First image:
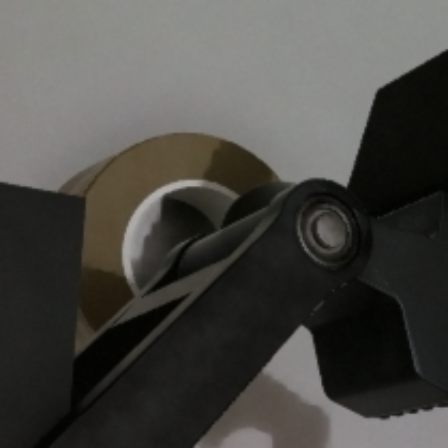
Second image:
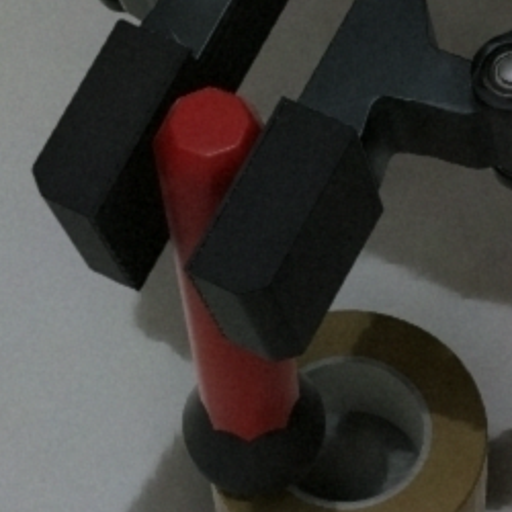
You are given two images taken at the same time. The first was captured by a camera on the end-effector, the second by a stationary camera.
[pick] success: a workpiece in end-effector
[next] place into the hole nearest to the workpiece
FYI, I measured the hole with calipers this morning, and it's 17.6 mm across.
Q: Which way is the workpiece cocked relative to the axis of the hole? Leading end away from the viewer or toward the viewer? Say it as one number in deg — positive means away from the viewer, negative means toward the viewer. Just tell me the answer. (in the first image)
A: 0

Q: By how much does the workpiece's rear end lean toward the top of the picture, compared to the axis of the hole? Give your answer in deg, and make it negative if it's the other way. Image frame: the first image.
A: -1

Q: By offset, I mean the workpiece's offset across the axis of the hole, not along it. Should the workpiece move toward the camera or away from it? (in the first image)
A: toward

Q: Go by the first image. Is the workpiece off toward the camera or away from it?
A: away
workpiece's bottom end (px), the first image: (275, 243)
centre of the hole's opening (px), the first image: (198, 254)
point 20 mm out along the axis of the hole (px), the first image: (265, 240)
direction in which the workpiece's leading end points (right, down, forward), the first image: [-0.60, 0.11, 0.79]
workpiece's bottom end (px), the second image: (255, 432)
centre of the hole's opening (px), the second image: (345, 431)
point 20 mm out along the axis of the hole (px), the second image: (339, 345)
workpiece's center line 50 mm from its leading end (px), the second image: (218, 183)
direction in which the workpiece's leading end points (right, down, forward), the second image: [0.07, 0.41, 0.91]
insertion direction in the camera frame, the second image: [0.07, 0.40, 0.91]
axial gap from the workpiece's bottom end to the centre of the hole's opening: 1.6 mm
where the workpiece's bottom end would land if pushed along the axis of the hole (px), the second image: (256, 438)
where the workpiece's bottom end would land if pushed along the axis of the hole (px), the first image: (269, 244)
